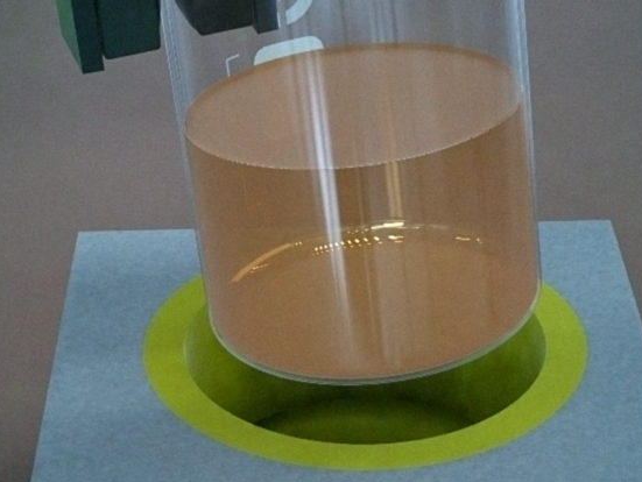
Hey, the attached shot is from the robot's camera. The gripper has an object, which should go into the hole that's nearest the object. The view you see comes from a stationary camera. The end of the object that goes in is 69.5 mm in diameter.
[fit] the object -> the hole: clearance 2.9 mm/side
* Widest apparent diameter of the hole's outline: 361 px
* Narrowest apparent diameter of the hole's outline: 191 px
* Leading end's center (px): (376, 311)
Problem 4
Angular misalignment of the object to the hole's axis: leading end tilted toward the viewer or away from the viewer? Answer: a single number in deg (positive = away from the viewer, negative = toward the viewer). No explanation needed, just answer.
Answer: -4
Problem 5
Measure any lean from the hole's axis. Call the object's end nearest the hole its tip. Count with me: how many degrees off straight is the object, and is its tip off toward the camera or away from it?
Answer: 4 degrees, toward the camera.
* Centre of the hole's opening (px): (364, 340)
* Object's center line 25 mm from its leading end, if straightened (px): (376, 205)
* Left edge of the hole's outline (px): (183, 341)
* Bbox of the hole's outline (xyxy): [183, 252, 544, 444]
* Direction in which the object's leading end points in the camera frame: [0.11, 0.88, 0.46]
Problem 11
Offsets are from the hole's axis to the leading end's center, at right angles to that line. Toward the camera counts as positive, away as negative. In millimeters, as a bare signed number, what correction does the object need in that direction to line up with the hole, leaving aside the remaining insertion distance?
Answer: 3.4
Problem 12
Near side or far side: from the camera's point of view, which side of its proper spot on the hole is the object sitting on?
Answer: Far side
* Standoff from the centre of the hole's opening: 5.0 mm
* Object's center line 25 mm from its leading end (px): (364, 202)
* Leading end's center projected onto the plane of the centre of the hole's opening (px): (376, 332)
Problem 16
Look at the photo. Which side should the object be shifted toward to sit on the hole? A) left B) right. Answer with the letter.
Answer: A
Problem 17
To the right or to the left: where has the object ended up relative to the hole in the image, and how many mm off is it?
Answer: To the right, 2.5 mm
